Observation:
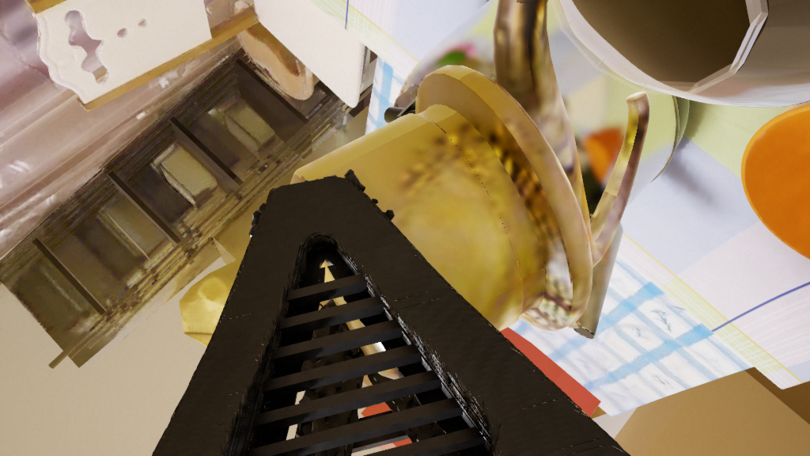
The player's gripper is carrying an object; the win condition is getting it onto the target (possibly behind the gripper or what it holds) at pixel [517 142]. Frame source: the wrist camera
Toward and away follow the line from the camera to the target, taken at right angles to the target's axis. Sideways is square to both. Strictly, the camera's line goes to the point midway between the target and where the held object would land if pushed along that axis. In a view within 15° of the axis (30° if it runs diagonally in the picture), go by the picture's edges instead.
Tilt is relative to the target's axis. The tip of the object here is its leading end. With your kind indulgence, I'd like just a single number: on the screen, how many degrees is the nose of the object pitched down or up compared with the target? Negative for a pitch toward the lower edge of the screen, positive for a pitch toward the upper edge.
-17°
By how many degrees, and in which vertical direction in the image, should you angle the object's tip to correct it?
17° up
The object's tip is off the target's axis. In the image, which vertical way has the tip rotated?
Down
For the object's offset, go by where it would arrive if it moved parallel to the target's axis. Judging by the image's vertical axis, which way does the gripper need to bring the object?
Up
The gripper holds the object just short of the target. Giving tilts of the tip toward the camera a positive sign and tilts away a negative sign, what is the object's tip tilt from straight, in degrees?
+6°
